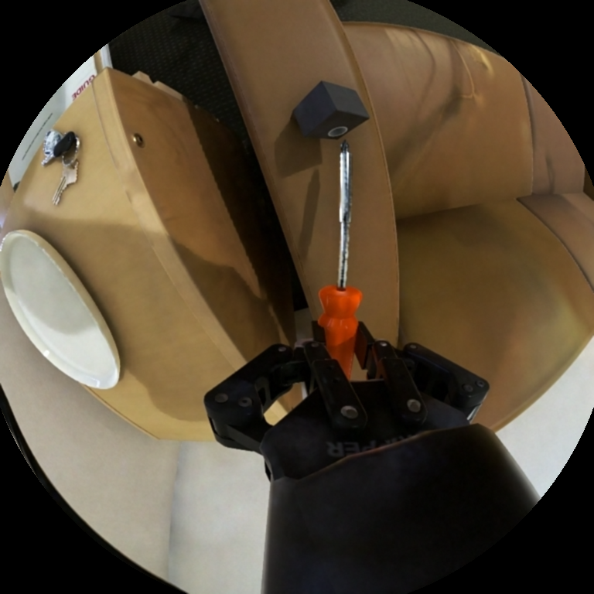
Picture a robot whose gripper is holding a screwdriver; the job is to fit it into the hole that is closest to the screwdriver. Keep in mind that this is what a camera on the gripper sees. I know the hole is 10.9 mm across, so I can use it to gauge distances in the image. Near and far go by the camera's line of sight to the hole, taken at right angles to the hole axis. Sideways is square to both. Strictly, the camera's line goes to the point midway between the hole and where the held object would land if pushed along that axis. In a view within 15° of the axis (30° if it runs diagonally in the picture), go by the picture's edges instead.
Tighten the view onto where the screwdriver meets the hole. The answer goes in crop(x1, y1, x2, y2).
crop(290, 90, 390, 190)
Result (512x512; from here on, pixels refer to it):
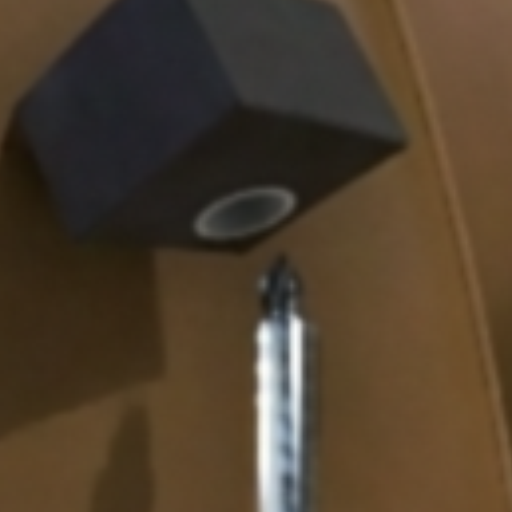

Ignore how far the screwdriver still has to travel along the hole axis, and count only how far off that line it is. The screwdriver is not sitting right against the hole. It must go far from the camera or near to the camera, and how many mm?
Near to the camera, by 7.3 mm.

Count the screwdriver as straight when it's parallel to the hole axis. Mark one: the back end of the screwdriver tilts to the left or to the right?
left
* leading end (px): (282, 253)
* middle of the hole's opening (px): (245, 213)
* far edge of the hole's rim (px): (252, 228)
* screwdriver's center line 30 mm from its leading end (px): (284, 465)
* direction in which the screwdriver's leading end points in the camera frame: [0.01, -0.94, -0.33]
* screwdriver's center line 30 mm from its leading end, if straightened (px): (364, 456)
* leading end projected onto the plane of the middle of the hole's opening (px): (271, 228)
